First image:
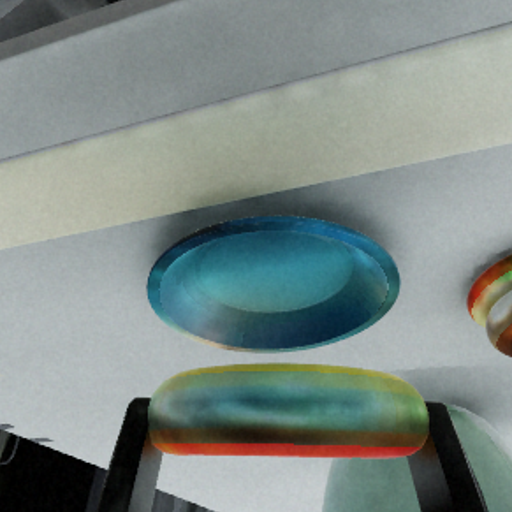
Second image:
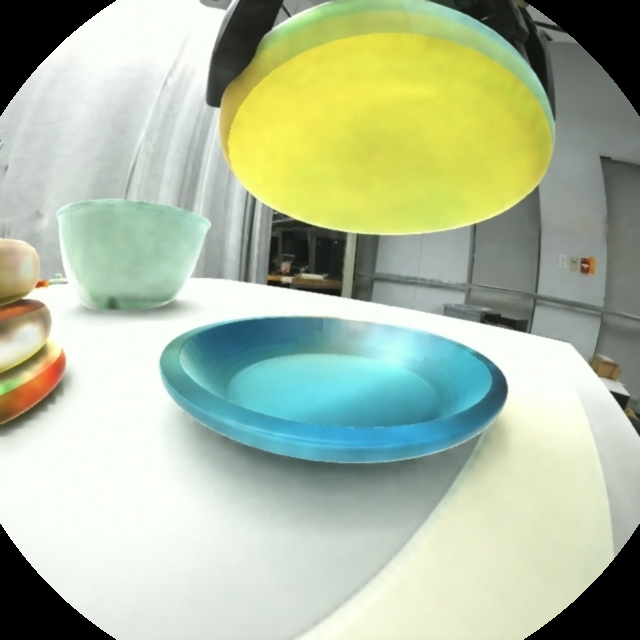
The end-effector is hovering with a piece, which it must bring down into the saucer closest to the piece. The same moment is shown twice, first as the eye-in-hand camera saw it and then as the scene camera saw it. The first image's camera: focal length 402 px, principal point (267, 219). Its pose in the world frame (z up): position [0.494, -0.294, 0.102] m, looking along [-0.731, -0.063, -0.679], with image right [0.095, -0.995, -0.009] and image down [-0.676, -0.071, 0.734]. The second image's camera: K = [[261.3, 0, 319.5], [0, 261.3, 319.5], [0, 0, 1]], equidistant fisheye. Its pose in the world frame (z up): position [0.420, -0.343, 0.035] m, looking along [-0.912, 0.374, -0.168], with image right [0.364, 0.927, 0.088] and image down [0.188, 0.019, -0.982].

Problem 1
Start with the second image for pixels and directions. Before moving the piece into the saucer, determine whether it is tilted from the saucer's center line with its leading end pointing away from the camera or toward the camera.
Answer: Toward

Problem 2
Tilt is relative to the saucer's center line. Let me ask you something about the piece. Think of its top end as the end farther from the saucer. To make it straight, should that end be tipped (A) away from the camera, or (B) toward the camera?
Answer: B

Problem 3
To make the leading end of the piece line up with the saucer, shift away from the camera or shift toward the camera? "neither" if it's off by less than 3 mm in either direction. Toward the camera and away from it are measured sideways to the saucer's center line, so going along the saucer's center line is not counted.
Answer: Away

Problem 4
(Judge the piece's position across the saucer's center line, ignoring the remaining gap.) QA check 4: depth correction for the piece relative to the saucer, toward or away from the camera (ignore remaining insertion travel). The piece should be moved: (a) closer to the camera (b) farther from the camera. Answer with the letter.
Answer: b

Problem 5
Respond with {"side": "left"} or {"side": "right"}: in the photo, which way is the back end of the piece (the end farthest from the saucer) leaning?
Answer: {"side": "left"}

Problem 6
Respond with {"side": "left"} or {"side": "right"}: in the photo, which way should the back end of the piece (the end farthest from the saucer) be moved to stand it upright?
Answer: {"side": "right"}
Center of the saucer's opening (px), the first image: (272, 300)
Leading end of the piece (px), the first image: (286, 378)
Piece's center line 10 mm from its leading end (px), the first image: (286, 416)
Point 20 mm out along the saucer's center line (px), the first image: (272, 347)
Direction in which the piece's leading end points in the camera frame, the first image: [0.02, -0.87, 0.48]
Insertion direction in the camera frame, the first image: [0.01, -0.73, 0.68]
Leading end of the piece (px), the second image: (402, 186)
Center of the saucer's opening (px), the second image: (343, 345)
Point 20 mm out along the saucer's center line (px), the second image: (351, 276)
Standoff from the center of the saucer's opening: 40.0 mm
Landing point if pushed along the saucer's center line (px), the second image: (383, 373)
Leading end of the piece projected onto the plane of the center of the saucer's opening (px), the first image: (283, 267)

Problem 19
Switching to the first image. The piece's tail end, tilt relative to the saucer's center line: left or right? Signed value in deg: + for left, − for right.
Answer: +0.7

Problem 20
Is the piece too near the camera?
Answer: Yes

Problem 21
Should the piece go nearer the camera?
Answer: No
